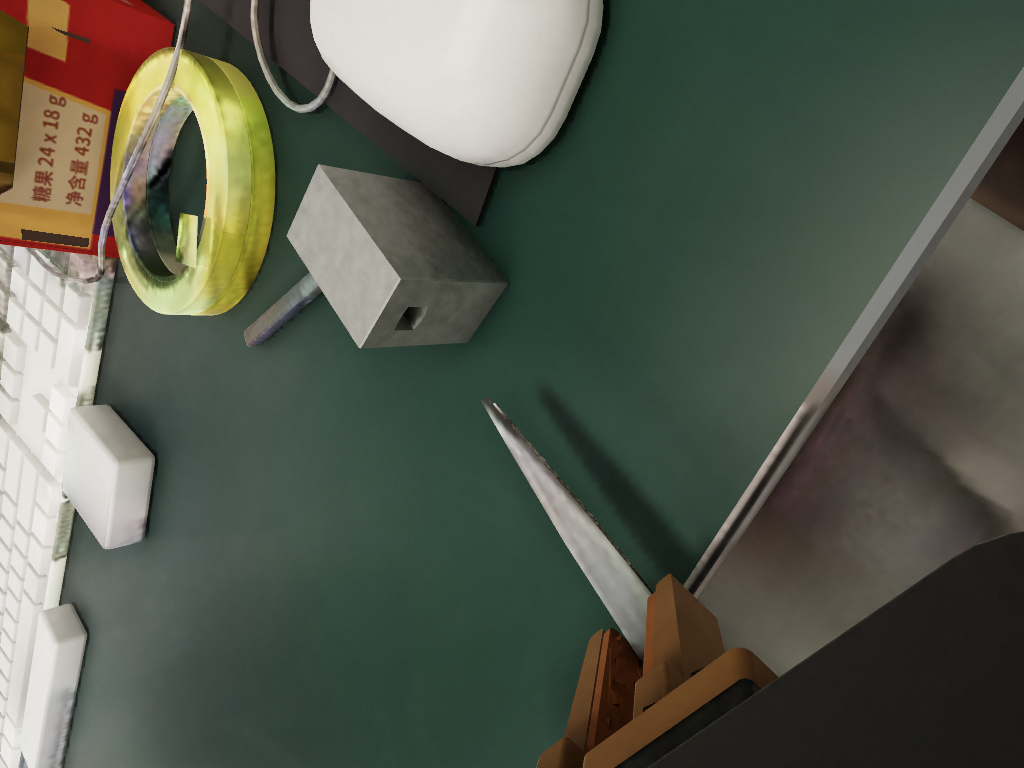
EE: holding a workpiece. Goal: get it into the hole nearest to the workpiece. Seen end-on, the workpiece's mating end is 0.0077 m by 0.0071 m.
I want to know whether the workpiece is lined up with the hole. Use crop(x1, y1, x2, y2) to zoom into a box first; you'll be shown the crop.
crop(290, 220, 590, 520)
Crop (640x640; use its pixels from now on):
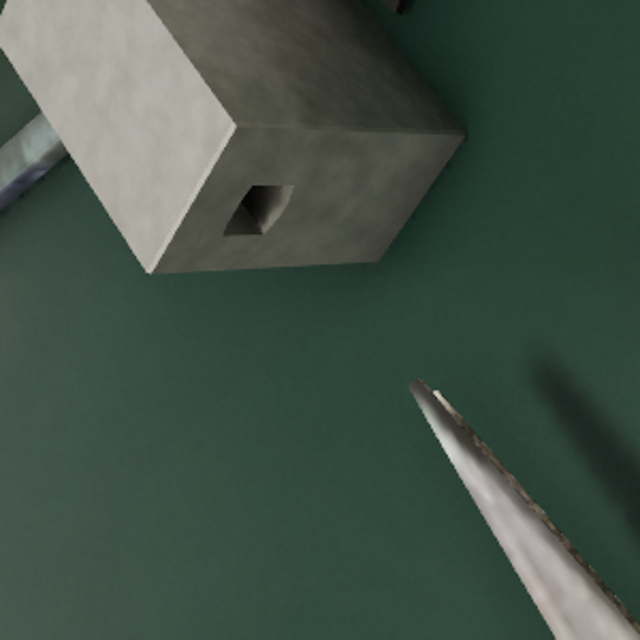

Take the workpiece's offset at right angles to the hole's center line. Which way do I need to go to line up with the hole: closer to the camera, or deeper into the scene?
Closer to the camera.

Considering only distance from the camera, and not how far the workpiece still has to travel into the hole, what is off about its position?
It is too far from the camera

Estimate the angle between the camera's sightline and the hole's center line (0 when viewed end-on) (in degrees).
58°

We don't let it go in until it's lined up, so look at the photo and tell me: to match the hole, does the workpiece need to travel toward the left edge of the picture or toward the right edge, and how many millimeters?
Toward the left edge, 3.7 mm

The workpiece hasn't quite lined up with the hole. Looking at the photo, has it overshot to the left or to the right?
It has overshot to the right.

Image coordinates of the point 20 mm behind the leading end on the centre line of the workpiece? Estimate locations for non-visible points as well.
(519, 522)

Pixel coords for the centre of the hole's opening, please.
(259, 210)

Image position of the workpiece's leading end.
(424, 388)

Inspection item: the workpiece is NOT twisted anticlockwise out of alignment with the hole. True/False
True

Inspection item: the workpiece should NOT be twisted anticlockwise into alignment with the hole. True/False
False

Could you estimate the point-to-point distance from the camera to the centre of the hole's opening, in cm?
18.5 cm

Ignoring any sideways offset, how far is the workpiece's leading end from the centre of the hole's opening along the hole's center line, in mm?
31.5 mm

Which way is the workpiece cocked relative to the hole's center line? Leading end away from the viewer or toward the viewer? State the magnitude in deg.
Away, 1°

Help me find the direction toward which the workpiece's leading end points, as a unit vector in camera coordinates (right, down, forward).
[-0.55, -0.73, 0.41]

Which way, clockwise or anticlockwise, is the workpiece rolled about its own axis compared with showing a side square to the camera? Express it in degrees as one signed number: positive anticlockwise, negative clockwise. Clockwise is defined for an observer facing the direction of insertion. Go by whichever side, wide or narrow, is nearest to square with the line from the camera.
9

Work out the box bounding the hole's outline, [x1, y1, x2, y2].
[224, 185, 292, 235]
